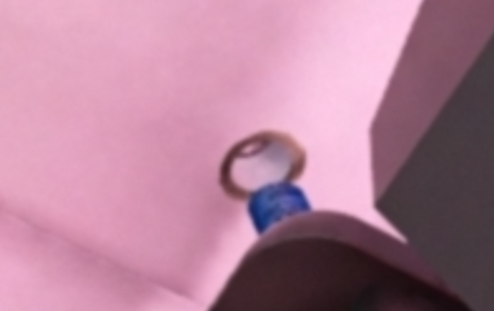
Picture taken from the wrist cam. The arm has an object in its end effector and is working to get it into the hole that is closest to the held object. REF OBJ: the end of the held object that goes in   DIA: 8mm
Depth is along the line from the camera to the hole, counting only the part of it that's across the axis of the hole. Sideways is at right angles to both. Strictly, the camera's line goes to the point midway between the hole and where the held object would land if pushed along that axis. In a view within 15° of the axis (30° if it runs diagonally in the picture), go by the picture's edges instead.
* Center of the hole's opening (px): (262, 167)
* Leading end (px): (276, 203)
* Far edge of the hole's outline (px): (273, 189)
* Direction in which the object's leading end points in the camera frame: [-0.24, -0.57, 0.78]
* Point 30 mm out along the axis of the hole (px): (326, 302)
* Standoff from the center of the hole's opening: 12.5 mm
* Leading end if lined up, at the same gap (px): (287, 220)
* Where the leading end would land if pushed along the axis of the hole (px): (251, 150)
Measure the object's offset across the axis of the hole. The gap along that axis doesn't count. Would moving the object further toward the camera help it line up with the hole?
No
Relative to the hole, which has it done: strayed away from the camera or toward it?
toward
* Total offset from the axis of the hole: 3.7 mm
